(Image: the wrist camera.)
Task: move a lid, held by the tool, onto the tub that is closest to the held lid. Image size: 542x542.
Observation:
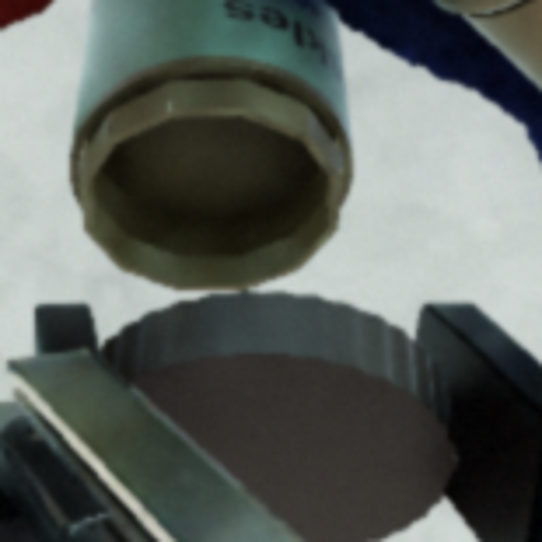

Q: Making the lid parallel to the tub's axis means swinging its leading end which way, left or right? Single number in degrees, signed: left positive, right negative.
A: +1
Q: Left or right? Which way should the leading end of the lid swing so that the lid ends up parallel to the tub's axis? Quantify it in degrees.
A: 1° left
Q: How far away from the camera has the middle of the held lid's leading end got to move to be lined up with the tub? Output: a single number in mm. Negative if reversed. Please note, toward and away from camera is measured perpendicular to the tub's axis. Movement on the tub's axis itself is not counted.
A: +3.7
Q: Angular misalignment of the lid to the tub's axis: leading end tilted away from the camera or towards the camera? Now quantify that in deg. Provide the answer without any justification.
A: 0°
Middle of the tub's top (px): (208, 208)
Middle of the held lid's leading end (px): (258, 406)
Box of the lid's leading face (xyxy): [80, 289, 447, 501]
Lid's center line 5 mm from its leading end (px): (258, 437)
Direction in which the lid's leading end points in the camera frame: [0.14, -0.74, 0.66]
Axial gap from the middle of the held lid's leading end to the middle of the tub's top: 42.1 mm
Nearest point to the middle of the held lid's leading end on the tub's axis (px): (205, 421)
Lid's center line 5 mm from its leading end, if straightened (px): (259, 437)
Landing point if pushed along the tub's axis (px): (253, 191)
